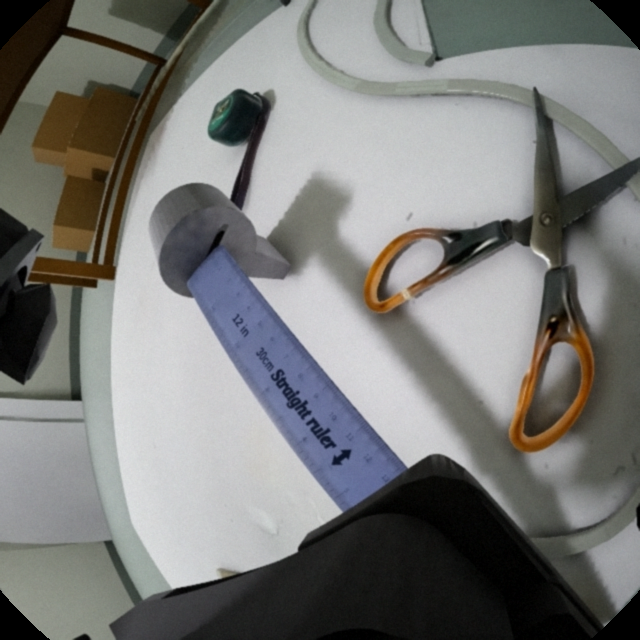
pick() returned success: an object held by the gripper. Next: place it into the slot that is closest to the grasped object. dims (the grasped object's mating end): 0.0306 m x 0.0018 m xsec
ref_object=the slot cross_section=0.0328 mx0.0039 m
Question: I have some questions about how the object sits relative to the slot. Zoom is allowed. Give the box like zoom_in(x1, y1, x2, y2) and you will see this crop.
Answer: zoom_in(90, 140, 340, 390)
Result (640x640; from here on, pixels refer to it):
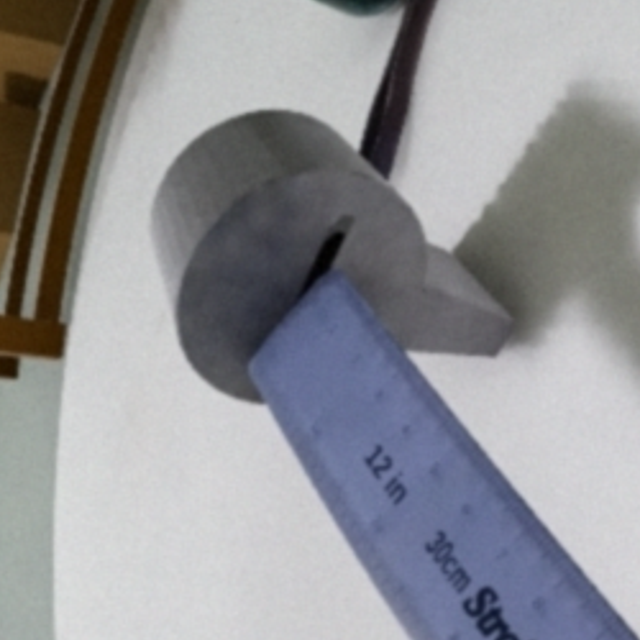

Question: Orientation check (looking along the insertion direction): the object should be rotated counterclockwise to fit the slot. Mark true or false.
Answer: True

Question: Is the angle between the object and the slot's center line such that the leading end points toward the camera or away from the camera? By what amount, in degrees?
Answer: toward, 6°

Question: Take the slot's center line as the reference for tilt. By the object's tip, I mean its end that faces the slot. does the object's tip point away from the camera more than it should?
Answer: no

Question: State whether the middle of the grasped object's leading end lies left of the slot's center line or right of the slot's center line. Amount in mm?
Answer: left, 6 mm

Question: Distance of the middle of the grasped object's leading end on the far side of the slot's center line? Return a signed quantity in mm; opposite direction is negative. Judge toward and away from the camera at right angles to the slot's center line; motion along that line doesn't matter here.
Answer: 1

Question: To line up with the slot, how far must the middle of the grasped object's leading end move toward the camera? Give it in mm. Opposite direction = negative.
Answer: 1

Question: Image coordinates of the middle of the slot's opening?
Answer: (307, 297)

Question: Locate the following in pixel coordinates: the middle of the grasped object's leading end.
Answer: (288, 315)

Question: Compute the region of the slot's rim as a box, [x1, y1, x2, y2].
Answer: [279, 231, 343, 359]

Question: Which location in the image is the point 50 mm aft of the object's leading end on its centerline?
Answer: (394, 475)

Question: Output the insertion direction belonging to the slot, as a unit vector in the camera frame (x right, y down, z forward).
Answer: [-0.57, -0.65, 0.51]

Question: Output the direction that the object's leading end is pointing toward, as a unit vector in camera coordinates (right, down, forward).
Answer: [-0.61, -0.68, 0.42]

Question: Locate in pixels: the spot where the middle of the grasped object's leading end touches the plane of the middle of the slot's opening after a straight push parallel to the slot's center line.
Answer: (287, 313)

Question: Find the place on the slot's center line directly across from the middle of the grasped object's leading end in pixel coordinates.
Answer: (308, 299)
